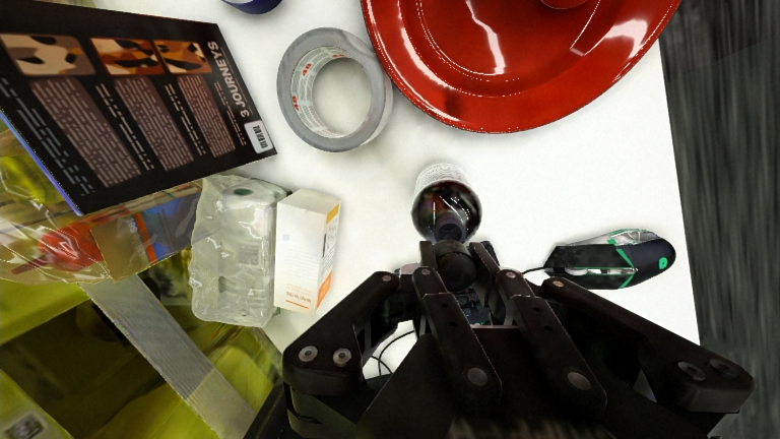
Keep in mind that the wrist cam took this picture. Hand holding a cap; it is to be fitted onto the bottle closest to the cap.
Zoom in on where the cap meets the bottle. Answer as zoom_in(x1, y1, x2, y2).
zoom_in(380, 190, 490, 300)
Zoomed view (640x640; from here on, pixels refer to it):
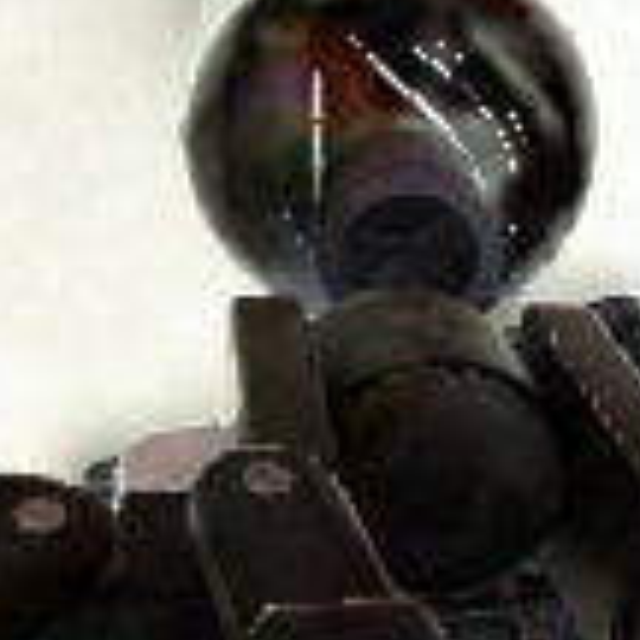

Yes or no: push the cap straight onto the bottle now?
No. Tilt the cap's back end 7 degrees left and 5 degrees away from the camera, pivoting on its leading end. Move the cap 3.8 mm right and 7.0 mm towards the camera. Then slide it straight on.

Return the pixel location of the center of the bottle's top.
[408, 257]

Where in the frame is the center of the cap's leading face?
[395, 399]

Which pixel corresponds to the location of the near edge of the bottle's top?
[395, 172]

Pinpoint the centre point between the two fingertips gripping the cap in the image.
[397, 374]

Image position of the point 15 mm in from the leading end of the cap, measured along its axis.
[422, 461]

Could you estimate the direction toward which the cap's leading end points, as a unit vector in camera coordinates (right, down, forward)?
[0.03, -0.27, 0.96]

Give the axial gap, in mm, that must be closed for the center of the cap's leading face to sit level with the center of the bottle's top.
20.6 mm

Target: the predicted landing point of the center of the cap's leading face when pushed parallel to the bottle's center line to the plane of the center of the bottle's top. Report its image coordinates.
[384, 312]

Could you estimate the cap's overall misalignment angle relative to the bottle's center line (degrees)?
9

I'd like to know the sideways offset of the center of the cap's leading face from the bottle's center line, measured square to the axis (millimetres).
8.0
